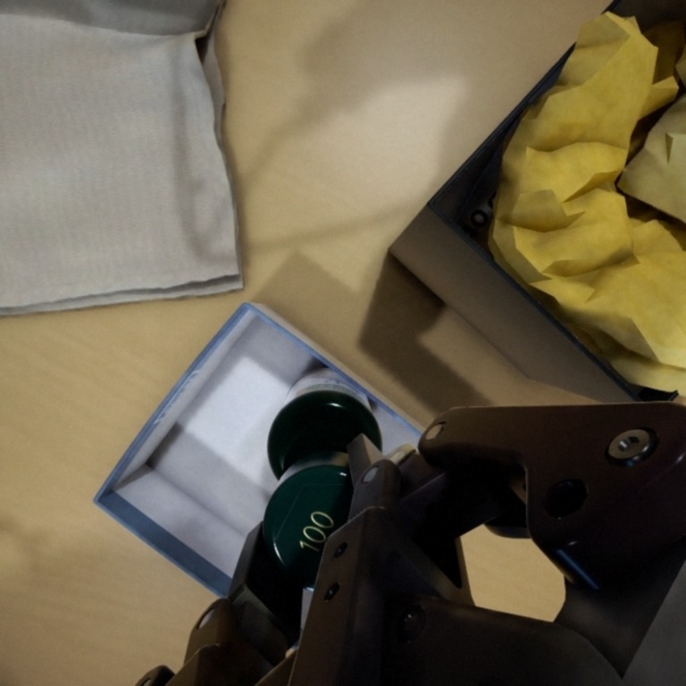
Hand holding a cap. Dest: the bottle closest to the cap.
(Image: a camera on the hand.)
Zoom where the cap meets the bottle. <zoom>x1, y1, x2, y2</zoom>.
<zoom>230, 350, 440, 560</zoom>
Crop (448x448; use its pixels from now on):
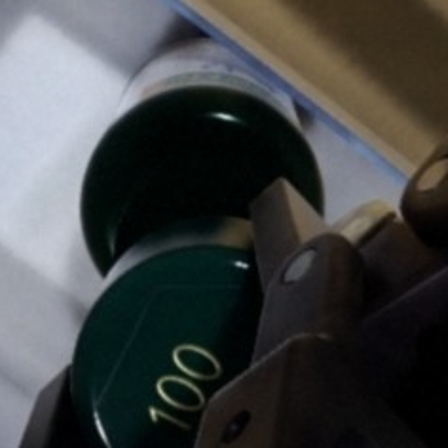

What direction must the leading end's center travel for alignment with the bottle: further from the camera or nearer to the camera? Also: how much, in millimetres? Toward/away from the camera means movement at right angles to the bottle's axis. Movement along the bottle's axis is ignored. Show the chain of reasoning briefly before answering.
Leading end at (213, 336), bottle at (201, 253)
Gap along the axis ≈ 16.3 mm
Pushed straight on, it lands at (213, 295)
Its miss has a component of 41.9 px further from the camera
Scale that way ≈ 5.51 px/mm
Offset = 41.9 / 5.51 = 7.6 mm
=> 7.6 mm nearer

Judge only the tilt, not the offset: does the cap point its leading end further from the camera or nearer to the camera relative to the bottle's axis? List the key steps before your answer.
Leading end at (213, 336)
10 mm back along its center line: (210, 364)
If it were straight, that would be at (213, 366)
The difference has a component of 2.0 px nearer to the camera
At about 6.49 px/mm, that's 2.0 / 6.49 = 0.3 mm
Its tail end leans asin(0.3 / 10) = 2° that way, so its leading end points further from the camera
=> further

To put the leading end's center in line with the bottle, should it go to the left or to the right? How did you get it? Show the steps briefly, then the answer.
Leading end at (213, 336), bottle at (201, 253)
Gap along the axis ≈ 16.3 mm
Pushed straight on, it lands at (213, 295)
Its miss has a component of 13.7 px to the right
Scale that way ≈ 5.62 px/mm
Offset = 13.7 / 5.62 = 2.4 mm
=> left

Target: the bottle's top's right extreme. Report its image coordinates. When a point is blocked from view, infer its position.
(288, 254)

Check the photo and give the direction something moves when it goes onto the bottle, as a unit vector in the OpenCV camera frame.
[-0.03, -0.07, 1.00]

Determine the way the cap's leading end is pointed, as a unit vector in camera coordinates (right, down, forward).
[0.02, -0.04, 1.00]

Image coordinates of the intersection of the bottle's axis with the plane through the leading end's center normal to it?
(199, 290)
